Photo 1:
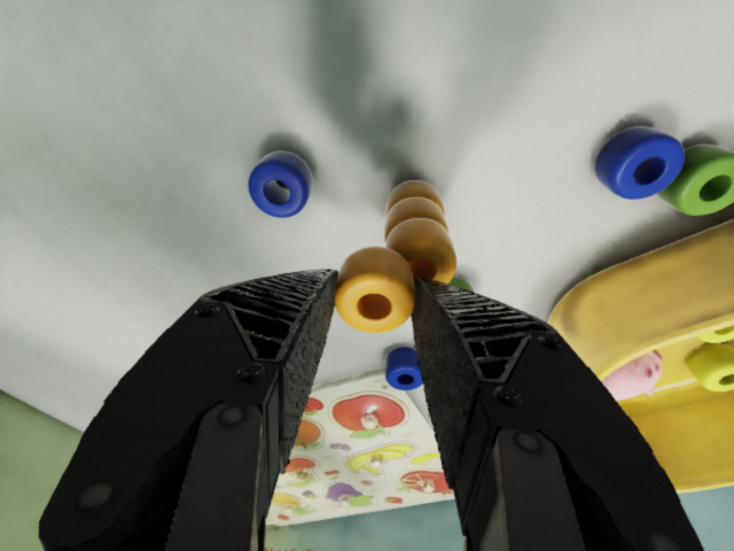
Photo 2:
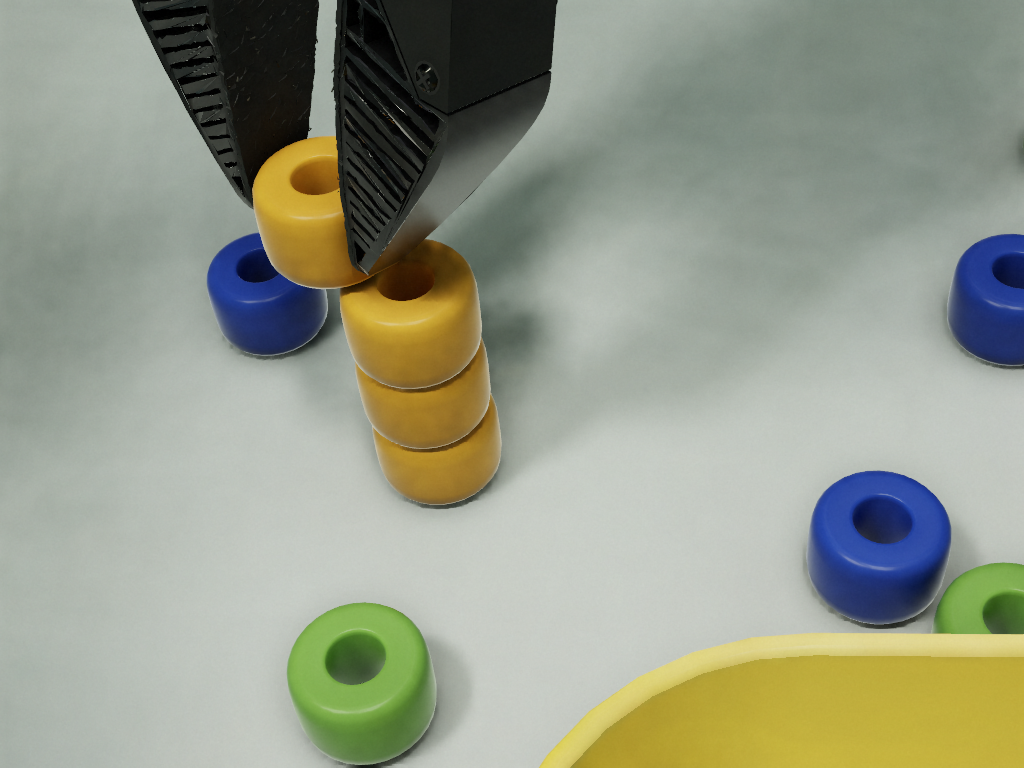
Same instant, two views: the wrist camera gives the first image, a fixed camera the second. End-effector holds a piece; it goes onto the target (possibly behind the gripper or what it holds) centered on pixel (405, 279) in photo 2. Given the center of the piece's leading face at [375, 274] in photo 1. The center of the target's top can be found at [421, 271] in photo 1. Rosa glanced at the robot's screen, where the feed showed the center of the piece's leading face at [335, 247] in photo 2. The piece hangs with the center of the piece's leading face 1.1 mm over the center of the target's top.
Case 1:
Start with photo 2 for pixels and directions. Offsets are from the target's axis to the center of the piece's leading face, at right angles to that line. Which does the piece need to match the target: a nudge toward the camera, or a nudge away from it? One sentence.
It needs a nudge toward the camera.
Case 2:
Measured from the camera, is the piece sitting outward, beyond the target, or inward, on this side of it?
Outward
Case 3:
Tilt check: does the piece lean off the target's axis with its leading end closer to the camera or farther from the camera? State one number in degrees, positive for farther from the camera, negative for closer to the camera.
-1
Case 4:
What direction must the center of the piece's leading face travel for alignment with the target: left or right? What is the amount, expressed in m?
0.0125 m right
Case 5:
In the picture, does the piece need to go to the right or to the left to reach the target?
It needs to go to the right.
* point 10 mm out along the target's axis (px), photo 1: [423, 287]
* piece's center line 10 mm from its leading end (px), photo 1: [374, 290]
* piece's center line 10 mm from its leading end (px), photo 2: [327, 210]
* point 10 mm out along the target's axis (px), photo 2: [398, 242]
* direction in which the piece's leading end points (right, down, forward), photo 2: [0.07, 0.68, 0.73]
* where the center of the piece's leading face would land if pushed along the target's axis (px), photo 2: [336, 251]
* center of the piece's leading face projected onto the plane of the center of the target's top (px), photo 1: [375, 272]
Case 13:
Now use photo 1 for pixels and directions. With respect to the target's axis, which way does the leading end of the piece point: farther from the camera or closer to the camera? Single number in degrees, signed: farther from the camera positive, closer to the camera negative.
1
